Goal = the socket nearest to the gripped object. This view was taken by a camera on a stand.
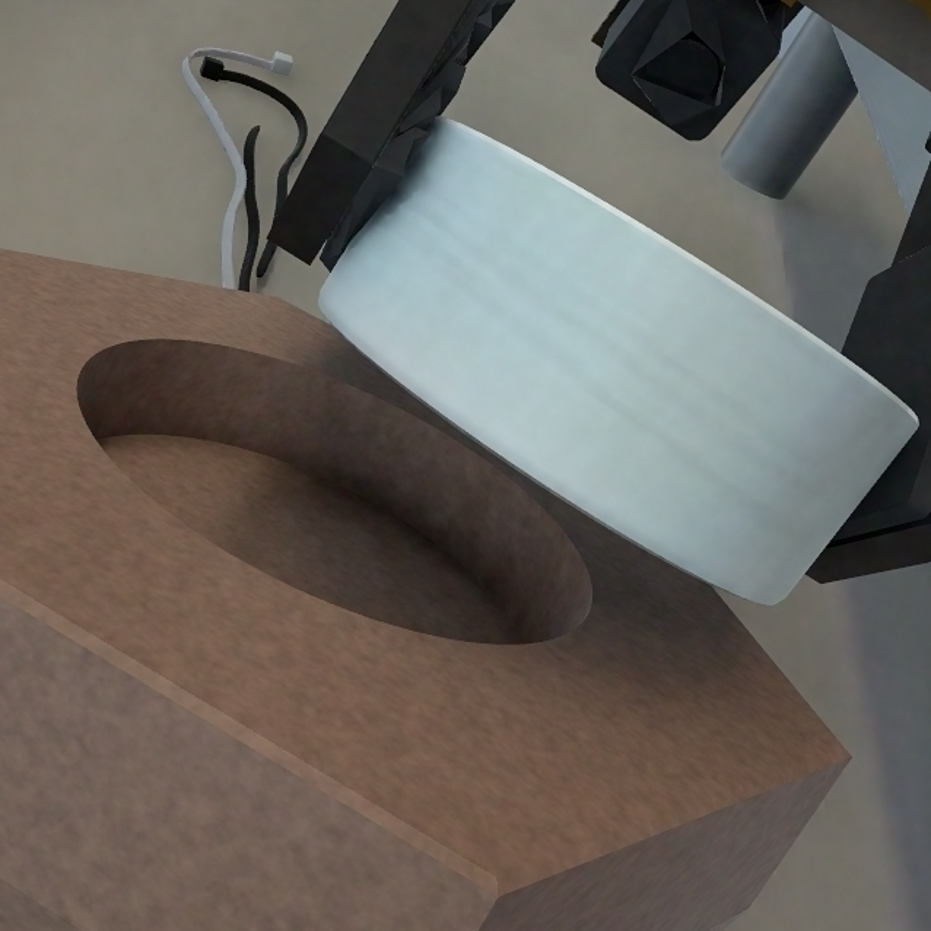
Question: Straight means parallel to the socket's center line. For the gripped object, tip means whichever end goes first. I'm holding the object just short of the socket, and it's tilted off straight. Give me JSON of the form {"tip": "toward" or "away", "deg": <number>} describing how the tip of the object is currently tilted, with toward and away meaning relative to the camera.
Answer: {"tip": "toward", "deg": 9}
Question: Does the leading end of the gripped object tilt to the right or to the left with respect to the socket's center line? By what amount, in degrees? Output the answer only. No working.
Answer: 7 degrees left
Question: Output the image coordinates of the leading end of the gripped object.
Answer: (540, 447)
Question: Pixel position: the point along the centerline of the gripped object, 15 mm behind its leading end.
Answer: (606, 348)
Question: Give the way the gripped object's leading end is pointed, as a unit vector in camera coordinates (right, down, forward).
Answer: [-0.53, 0.83, 0.16]
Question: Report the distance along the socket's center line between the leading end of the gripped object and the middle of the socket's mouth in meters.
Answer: 0.014 m
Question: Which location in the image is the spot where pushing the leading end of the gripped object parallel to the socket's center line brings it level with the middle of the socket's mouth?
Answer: (490, 541)
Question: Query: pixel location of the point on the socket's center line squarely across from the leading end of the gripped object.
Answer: (389, 375)
